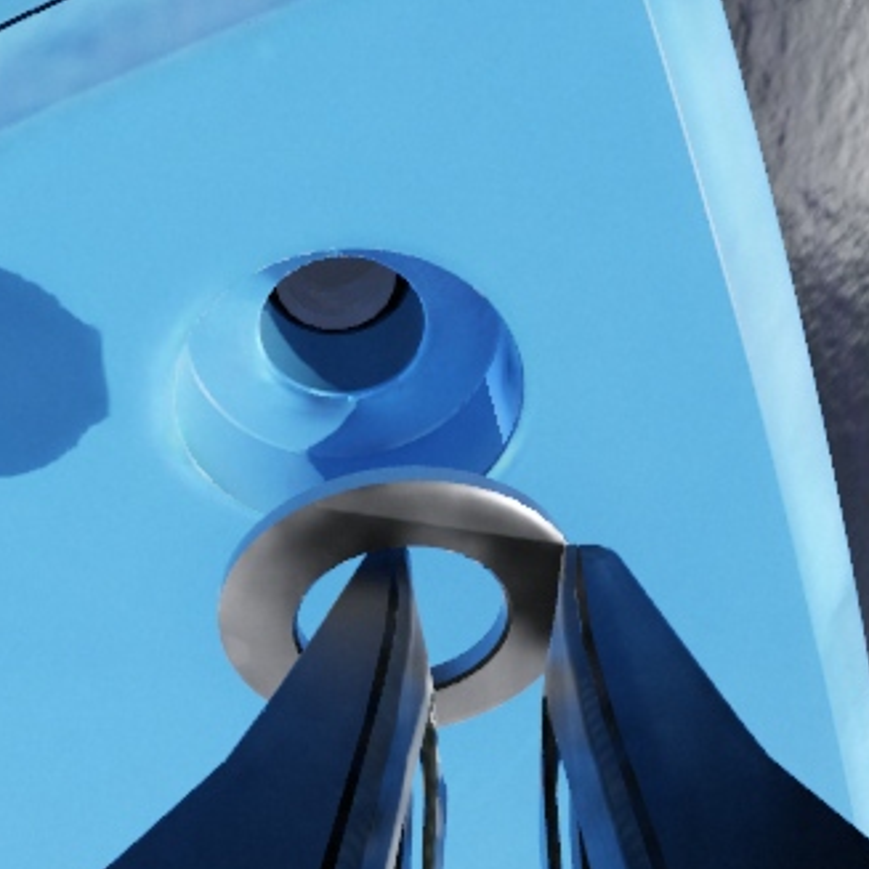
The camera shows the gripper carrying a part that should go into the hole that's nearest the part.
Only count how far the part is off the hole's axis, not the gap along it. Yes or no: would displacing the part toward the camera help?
No
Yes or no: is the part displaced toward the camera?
Yes
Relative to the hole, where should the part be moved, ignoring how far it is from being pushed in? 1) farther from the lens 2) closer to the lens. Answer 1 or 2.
1
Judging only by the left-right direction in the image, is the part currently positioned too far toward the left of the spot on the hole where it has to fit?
No
